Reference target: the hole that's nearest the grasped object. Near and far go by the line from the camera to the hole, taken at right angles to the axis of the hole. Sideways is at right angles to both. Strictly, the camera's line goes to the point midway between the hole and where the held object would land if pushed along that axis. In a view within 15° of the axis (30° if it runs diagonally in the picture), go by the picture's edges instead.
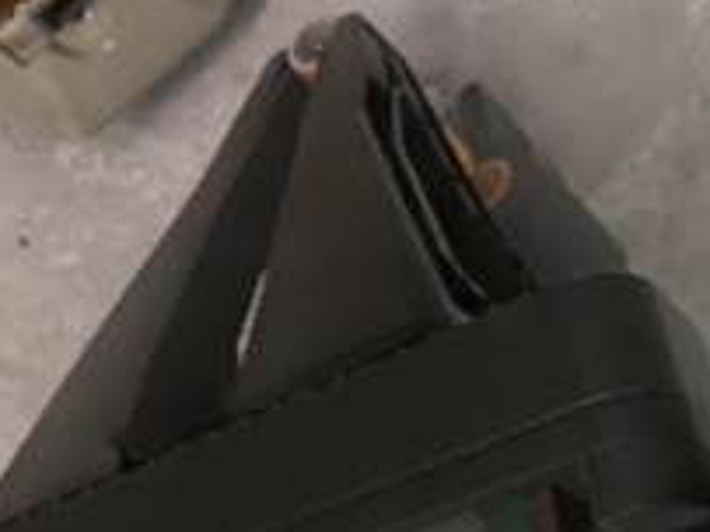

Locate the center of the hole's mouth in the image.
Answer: [481, 187]

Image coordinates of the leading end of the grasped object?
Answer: [449, 172]

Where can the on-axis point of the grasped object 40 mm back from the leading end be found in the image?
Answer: [326, 53]

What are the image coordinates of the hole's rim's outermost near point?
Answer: [493, 199]

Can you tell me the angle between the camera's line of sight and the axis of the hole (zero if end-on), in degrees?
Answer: 57°

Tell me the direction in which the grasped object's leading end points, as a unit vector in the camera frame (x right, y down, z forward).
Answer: [0.43, 0.46, 0.78]

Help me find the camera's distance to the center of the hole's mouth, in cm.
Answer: 19.1 cm

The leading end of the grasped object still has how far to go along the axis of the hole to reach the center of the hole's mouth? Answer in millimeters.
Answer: 7.0 mm

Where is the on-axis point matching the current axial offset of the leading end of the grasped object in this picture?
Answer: [458, 164]

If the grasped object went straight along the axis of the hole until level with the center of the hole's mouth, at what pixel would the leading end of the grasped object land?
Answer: [473, 195]

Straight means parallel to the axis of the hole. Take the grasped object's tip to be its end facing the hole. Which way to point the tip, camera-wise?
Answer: Toward the camera.

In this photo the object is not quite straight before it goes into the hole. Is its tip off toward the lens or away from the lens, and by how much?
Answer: Away from the lens, 18°
